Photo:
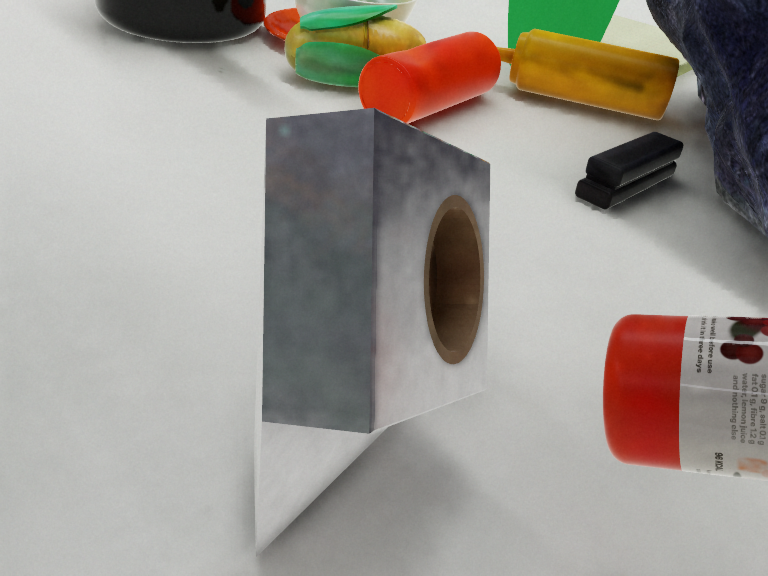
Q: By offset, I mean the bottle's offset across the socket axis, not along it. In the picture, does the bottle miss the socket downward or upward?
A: It misses downward in the picture.

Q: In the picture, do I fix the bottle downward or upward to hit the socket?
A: Fix it upward in the picture.

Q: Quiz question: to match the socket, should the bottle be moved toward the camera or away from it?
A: Toward it
